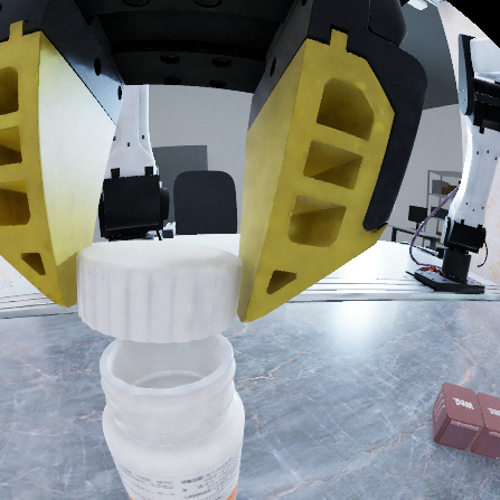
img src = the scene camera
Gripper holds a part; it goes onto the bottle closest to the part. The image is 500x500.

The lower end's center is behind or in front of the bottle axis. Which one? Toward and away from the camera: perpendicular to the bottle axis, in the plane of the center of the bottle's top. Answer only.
Behind

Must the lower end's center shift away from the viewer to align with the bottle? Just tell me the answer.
No

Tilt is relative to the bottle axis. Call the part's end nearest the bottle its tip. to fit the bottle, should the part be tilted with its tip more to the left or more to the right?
right

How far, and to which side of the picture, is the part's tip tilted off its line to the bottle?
7° to the left

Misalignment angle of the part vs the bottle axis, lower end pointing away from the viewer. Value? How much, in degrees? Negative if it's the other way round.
0

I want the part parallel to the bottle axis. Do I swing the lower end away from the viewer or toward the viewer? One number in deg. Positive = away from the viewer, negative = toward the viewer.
0

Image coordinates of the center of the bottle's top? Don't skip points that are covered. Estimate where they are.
[165, 351]

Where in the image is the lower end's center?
[157, 306]

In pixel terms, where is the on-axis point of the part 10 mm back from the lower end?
[159, 269]

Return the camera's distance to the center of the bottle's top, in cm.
7.4 cm

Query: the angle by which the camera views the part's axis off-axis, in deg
69

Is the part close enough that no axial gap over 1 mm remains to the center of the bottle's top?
No

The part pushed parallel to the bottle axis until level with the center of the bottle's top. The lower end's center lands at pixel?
[161, 341]

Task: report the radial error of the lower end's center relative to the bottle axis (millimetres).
6

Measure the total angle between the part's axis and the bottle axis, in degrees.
7
